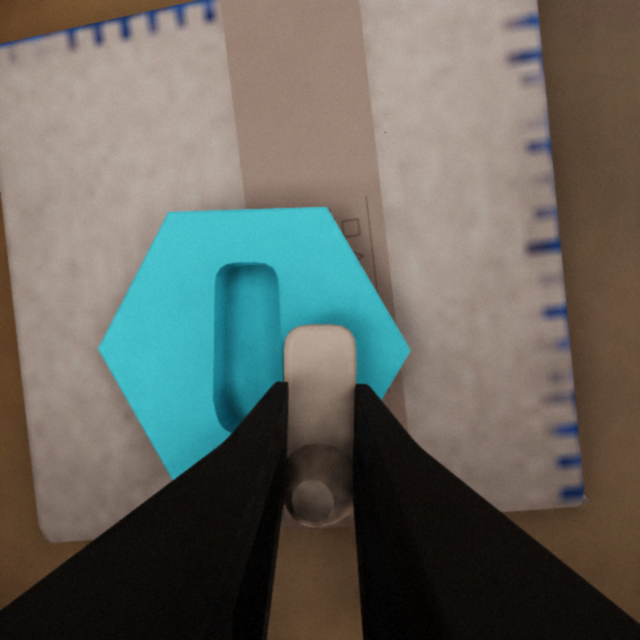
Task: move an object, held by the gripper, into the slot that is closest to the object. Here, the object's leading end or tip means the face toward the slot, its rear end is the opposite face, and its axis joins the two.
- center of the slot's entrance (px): (247, 349)
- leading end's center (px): (322, 417)
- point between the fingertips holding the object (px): (321, 403)
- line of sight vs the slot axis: 17°
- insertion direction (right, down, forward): [0.12, -0.05, 0.99]
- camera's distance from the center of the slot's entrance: 13.6 cm
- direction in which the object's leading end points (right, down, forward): [0.12, 0.00, 0.99]
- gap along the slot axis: 9 mm
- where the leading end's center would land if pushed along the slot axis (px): (326, 409)
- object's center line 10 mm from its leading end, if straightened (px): (317, 428)

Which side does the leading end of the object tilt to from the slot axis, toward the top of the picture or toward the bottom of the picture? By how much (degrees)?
3° down

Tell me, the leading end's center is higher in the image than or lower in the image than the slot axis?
lower

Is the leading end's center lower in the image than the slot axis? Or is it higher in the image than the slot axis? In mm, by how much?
16 mm lower
